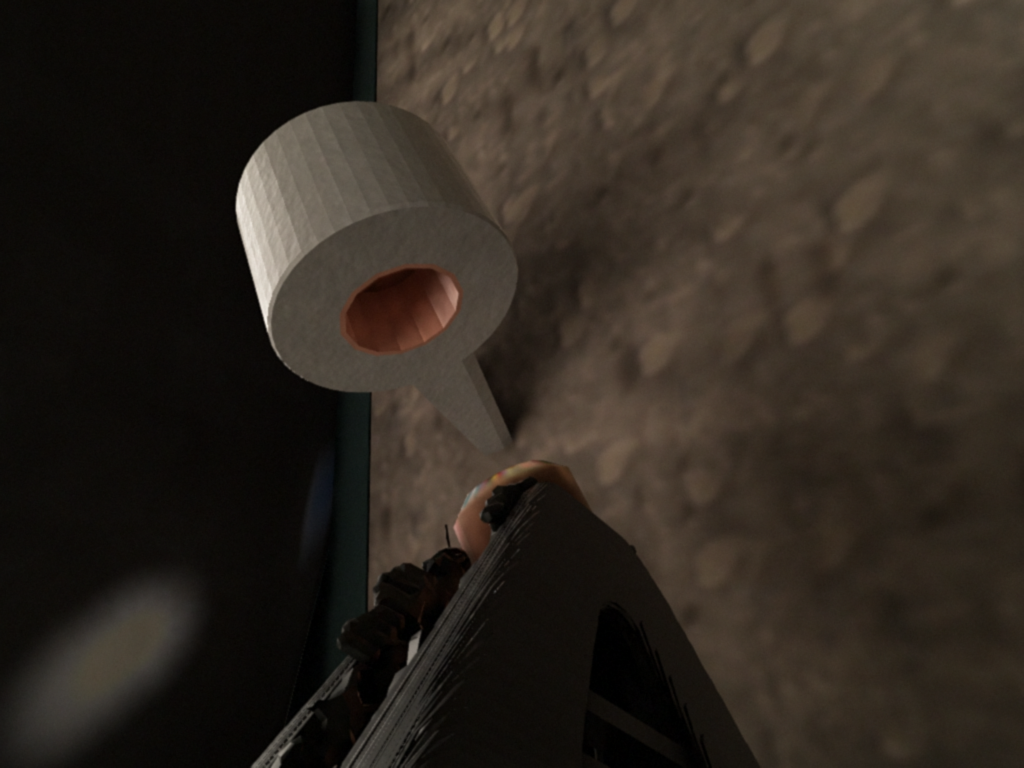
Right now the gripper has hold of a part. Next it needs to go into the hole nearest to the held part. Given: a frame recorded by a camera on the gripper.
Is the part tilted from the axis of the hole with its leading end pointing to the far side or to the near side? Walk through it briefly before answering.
If it were straight, the part would be seen about 68° from end-on
It's seen about 74° from end-on
Its rear end leans 74 - 68 = 6° to the far side, so its leading end points to the near side
Answer: Near side
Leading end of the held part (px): x=505, y=483
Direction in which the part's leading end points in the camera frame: [-0.43, -0.80, 0.42]
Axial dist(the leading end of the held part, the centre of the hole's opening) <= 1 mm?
No
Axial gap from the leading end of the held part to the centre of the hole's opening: 32.7 mm
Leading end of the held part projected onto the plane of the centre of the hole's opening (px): x=420, y=305
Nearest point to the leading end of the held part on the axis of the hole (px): x=484, y=493
